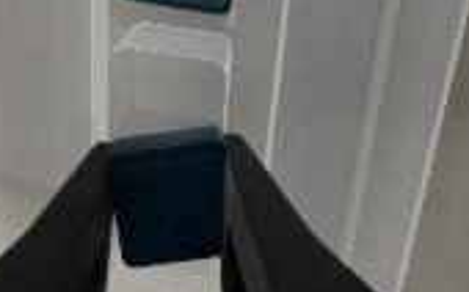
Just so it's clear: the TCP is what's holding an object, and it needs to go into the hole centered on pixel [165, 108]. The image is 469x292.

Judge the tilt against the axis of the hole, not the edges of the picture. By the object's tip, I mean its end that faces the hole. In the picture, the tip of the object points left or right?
left
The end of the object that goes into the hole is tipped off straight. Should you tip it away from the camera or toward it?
toward
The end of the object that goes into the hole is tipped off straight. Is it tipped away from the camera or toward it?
away
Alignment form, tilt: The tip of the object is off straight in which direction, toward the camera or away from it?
The tip is off straight by 17.0° away from the camera.
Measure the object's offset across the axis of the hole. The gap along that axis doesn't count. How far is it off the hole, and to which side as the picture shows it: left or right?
6 mm to the right
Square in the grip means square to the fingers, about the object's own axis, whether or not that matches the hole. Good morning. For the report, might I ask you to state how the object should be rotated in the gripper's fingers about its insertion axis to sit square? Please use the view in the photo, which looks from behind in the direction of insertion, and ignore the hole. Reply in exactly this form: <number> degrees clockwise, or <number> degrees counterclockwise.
10.4 degrees clockwise
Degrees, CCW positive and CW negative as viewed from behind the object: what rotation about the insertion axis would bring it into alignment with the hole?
-12.4°
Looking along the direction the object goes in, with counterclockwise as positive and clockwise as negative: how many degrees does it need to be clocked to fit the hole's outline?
-12.4°
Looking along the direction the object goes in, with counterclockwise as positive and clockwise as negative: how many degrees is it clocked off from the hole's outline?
12.4°
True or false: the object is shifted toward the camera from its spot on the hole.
False
